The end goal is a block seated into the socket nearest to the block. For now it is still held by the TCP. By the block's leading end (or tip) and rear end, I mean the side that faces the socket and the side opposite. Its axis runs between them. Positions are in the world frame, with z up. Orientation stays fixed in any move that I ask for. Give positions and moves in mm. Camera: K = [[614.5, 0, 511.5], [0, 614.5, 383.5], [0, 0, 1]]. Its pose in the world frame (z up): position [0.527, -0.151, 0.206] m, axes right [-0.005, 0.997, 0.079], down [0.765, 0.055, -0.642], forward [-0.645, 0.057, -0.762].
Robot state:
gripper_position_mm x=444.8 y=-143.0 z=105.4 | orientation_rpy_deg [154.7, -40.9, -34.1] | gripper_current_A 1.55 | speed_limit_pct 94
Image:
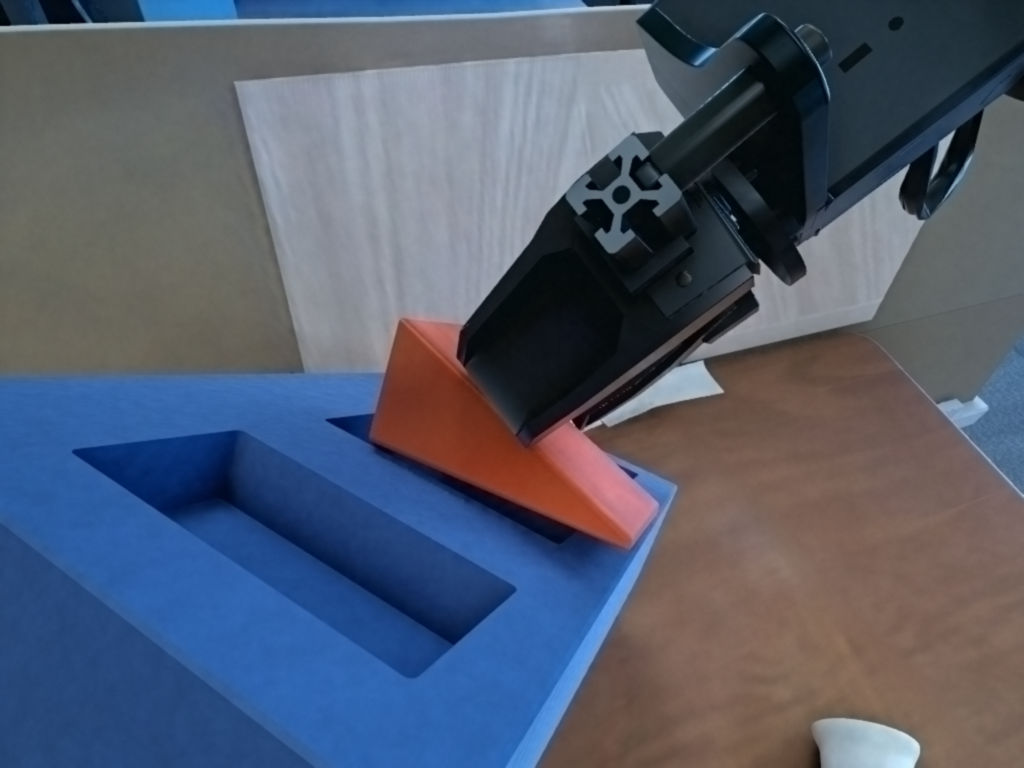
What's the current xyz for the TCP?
x=444.8 y=-143.0 z=105.4

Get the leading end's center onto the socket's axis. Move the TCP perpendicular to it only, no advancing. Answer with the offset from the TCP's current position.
x=-9.2 y=-9.5 z=-3.8

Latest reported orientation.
[154.7, -40.9, -34.1]
